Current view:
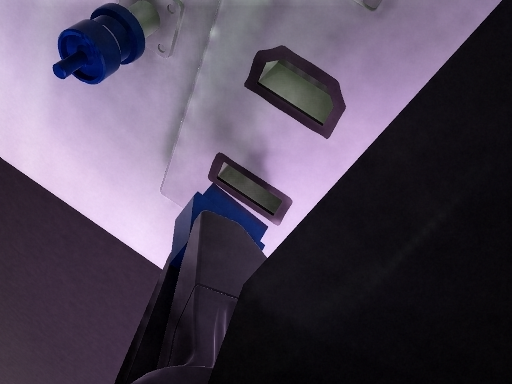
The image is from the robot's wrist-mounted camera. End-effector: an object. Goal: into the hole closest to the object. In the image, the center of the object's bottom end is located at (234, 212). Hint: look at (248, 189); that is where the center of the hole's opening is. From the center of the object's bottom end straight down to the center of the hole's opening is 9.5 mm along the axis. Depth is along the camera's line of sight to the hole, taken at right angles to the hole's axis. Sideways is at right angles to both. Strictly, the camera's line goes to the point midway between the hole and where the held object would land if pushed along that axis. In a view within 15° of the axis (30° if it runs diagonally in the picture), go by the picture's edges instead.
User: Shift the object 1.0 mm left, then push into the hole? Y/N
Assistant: No. Tilt the object's back end 17 degrees away from the camera, pivoting on its leading end. Twist it 9 degrees counterclockwise, as seen from its back end. Then make that move, and slide it straight in.
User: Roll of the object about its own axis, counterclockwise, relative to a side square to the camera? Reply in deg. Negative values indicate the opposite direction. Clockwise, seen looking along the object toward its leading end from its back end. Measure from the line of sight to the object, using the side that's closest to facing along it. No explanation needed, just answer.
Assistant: -3
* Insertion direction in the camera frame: [0.46, -0.58, 0.67]
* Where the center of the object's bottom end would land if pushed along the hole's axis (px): (251, 191)
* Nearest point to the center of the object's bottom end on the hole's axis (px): (231, 210)
